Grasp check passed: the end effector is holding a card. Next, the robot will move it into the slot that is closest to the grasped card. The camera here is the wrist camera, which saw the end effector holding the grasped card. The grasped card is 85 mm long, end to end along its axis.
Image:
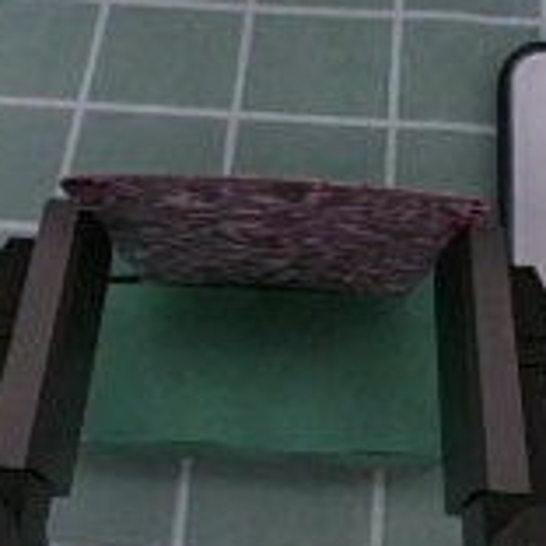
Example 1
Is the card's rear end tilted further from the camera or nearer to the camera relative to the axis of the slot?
nearer
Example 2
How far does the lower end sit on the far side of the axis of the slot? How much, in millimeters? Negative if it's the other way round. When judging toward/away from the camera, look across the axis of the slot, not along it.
-6
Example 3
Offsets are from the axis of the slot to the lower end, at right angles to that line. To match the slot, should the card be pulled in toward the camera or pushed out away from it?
Pushed out
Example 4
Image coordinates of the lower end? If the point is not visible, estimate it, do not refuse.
(274, 288)
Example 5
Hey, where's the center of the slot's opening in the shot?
(223, 281)
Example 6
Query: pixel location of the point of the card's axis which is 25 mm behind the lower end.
(274, 268)
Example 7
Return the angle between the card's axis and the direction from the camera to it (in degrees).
8.6°
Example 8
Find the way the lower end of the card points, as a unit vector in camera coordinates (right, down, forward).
[-0.04, 0.39, 0.92]
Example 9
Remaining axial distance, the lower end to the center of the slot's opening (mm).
Unclear from this far: about 0 to 16 mm. A closer look would help.
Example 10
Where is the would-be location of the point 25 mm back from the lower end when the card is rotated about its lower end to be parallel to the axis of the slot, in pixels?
(268, 254)
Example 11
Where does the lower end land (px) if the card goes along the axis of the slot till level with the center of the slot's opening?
(275, 293)
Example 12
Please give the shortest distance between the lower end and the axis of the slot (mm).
12 mm
